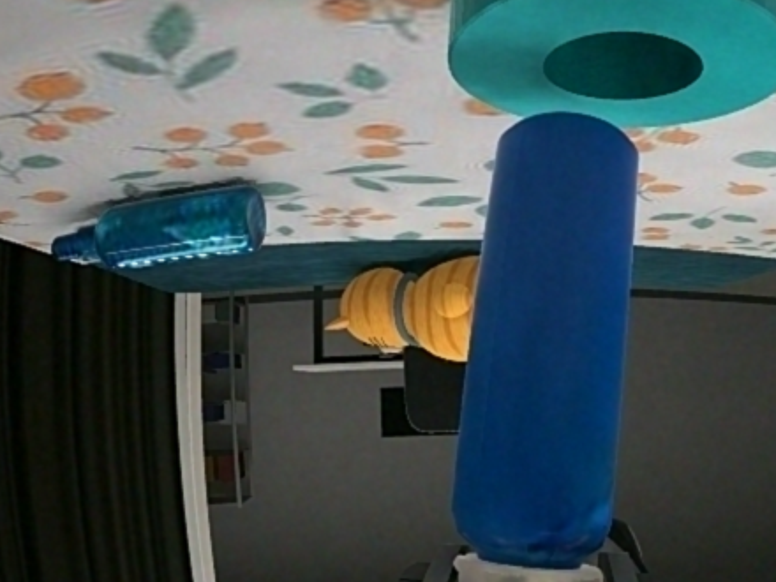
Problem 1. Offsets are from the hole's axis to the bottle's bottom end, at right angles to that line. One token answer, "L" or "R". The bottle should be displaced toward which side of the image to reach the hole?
R

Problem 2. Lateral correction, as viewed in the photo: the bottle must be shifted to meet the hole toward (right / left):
Right

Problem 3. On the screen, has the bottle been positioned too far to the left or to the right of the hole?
It has been positioned too far to the left.

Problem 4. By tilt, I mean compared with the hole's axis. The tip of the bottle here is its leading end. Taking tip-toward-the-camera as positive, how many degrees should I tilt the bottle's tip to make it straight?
10.8 degrees

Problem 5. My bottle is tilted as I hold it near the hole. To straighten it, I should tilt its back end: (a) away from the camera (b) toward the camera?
a

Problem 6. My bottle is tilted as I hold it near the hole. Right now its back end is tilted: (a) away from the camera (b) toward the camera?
b

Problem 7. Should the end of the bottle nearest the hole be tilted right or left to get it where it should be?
left

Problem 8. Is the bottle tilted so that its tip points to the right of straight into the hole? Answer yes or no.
yes

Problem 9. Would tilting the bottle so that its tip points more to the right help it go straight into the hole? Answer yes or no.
no
